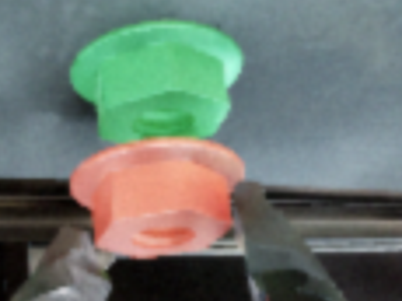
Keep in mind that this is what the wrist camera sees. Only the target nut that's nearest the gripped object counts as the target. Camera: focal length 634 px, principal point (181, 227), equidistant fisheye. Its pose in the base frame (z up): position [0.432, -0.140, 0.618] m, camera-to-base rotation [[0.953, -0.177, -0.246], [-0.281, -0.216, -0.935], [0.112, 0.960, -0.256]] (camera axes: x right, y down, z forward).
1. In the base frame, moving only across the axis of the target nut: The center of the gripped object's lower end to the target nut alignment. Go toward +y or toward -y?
+y
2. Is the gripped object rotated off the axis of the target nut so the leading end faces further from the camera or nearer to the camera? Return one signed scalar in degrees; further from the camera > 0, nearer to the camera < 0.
5
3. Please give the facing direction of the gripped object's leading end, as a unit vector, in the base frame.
[-0.02, -0.08, -1.00]
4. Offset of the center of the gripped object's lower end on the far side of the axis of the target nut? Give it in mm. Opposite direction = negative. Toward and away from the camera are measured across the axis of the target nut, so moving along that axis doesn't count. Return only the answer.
6.4
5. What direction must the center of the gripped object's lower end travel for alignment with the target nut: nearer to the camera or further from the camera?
nearer
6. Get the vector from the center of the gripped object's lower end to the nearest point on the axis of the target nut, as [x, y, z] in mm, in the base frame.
[3.9, 5.6, 0.0]
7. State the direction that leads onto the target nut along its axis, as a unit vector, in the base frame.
[0.00, 0.00, -1.00]
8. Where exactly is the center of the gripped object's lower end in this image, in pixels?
(156, 176)
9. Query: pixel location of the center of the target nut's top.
(162, 123)
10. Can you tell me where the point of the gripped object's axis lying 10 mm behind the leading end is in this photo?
(161, 223)
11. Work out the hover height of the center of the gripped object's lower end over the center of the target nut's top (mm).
8.3
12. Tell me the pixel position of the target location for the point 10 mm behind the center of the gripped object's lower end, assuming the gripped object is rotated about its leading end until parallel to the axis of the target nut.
(162, 225)
